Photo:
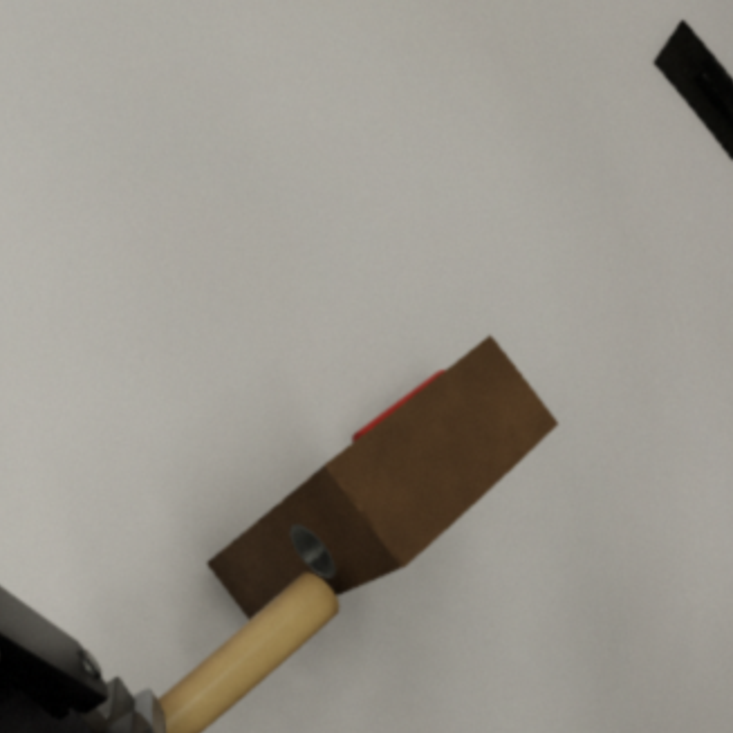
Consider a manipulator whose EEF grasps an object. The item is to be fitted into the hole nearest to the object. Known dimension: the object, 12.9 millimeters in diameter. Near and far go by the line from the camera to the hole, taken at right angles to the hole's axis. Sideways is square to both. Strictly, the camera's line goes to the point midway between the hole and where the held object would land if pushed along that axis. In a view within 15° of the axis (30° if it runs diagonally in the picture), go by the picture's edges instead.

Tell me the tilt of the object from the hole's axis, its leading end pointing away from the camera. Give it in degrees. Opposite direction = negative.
7

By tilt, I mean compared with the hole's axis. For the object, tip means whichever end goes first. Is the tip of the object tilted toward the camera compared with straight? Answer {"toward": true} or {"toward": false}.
{"toward": false}

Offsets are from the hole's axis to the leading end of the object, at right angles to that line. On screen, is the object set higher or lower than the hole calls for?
lower

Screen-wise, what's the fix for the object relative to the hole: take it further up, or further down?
Take it further up on the screen.

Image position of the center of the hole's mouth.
(312, 551)

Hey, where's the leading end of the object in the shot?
(318, 594)

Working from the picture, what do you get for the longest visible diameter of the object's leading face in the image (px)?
54

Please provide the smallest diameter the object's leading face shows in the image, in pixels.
27

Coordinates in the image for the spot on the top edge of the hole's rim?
(294, 529)

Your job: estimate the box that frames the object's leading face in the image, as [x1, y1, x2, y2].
[298, 572, 339, 616]

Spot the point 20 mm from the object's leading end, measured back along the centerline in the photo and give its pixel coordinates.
(261, 645)

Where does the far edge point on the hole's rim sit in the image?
(304, 559)

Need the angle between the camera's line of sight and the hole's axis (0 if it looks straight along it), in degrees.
66

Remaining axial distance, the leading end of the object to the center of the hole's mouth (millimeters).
4.9 mm

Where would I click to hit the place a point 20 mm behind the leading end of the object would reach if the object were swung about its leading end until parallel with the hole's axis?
(256, 645)

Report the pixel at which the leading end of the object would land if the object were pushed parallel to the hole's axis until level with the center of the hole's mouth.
(333, 582)
